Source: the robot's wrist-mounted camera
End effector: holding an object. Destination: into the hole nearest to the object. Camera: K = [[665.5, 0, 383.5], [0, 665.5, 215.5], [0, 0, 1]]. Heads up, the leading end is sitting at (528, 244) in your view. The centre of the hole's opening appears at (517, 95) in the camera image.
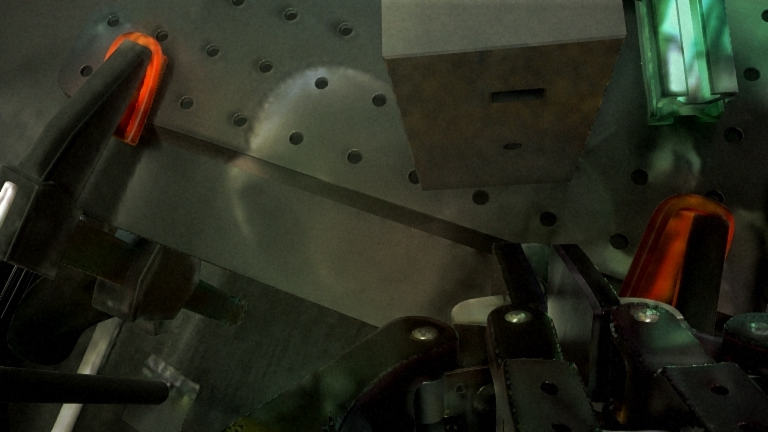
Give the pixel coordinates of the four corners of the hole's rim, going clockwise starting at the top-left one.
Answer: (491, 92), (544, 88), (542, 98), (491, 102)

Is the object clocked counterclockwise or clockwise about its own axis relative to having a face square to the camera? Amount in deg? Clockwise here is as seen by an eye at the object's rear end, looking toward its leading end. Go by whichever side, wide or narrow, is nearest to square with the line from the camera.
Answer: Clockwise, 16°

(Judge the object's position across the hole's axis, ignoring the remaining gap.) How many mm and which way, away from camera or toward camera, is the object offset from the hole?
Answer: 10.2 mm away from the camera.

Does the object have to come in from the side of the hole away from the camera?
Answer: Yes

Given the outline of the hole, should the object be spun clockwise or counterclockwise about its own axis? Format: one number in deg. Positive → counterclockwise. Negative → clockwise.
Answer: +12

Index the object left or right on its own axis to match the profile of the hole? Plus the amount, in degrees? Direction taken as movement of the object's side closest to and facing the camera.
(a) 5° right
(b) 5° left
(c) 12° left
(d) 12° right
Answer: c

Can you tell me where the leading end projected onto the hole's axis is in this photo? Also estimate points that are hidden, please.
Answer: (528, 235)

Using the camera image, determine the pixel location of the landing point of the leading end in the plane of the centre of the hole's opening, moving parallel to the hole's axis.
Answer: (517, 111)

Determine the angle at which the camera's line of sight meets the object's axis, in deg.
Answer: 80°
